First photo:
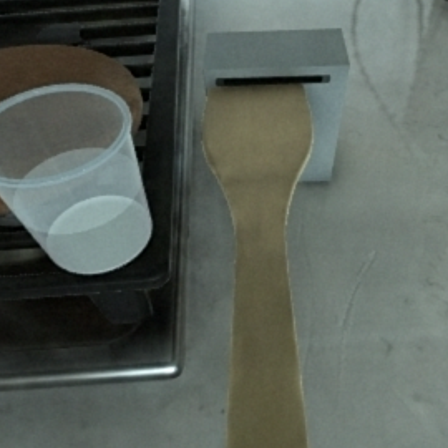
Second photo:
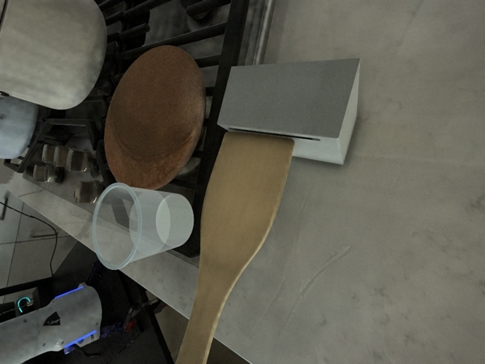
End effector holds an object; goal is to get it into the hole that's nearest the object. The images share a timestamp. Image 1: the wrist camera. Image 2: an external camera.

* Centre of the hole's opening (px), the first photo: [272, 80]
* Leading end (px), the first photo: [255, 86]
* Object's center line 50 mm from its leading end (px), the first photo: [257, 130]
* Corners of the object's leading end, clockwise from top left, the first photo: [211, 86], [299, 82], [299, 87], [211, 91]
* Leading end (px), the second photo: [257, 134]
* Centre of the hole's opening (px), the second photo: [269, 133]
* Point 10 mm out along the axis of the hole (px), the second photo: [265, 147]
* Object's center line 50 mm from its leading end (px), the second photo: [239, 197]
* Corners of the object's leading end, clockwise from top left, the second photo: [227, 130], [292, 137], [293, 138], [229, 131]
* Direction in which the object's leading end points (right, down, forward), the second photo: [0.28, -0.96, 0.04]
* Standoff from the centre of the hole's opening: 0.6 mm
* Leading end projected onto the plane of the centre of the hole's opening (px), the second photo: [257, 133]
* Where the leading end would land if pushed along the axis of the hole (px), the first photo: [255, 86]
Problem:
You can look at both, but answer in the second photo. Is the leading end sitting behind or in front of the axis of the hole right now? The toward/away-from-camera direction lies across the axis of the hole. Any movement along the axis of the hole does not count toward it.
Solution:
Behind
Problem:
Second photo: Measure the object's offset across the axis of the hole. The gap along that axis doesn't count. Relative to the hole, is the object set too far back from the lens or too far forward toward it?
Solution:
Too far back from the lens, 7.7 mm.
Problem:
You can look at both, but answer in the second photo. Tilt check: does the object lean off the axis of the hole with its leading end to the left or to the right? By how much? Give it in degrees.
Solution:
Right, 1°
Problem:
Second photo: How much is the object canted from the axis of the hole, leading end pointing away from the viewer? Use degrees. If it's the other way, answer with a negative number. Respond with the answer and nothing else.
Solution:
+4
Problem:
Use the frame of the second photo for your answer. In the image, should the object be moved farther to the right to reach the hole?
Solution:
Yes
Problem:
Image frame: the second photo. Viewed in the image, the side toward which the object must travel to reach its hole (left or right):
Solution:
Right
